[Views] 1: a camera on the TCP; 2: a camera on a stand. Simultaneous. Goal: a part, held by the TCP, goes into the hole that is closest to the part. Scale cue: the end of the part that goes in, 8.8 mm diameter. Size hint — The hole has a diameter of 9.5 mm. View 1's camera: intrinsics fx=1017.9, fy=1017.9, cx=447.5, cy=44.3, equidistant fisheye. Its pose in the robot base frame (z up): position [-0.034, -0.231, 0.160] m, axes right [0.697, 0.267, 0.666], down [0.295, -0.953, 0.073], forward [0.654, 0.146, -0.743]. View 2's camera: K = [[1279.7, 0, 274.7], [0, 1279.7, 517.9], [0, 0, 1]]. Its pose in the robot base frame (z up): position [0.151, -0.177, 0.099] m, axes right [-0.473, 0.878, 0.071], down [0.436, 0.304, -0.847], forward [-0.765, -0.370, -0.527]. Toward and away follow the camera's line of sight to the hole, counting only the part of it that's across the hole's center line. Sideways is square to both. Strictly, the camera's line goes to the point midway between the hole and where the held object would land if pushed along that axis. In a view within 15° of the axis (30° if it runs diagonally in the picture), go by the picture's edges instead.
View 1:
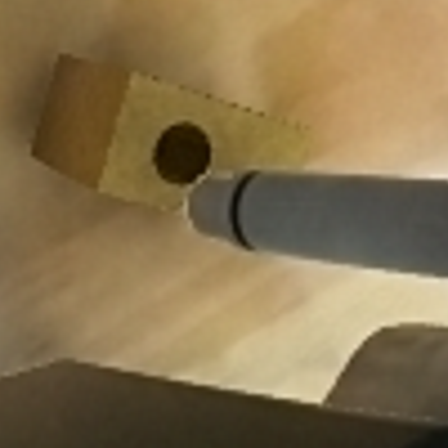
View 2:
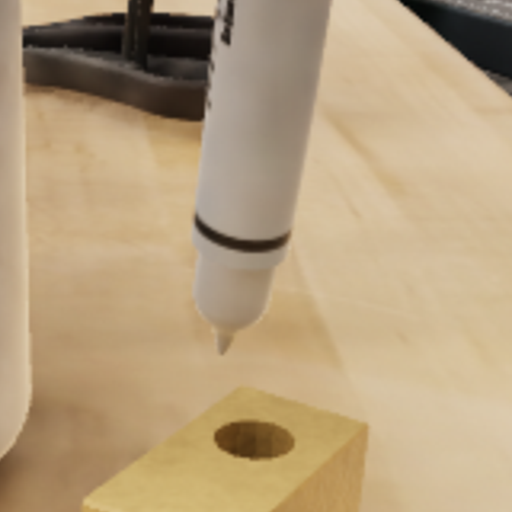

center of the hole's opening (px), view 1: (182, 154)
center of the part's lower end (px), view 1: (179, 204)
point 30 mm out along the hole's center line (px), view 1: (296, 194)
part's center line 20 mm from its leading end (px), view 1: (279, 212)
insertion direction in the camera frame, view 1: [-0.67, -0.07, 0.74]
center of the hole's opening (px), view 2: (254, 439)
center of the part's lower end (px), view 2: (221, 352)
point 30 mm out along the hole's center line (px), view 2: (272, 180)
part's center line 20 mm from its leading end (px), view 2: (246, 199)
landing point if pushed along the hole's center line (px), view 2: (218, 415)
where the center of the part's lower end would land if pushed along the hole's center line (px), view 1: (154, 192)
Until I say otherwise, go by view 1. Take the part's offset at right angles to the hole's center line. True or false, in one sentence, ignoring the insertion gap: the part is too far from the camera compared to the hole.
False, it is not too far from the camera.
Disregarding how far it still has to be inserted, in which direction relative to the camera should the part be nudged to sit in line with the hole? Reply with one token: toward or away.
away
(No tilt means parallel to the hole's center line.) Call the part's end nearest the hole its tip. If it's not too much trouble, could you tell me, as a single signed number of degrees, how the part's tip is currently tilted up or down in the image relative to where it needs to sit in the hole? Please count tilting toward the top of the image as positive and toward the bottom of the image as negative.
-11°
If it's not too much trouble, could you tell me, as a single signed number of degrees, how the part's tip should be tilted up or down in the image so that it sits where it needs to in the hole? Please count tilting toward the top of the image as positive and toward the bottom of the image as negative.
+11°
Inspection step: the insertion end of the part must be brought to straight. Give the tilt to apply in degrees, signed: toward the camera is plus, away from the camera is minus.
-7°
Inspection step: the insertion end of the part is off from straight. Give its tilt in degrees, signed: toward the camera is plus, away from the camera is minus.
7°
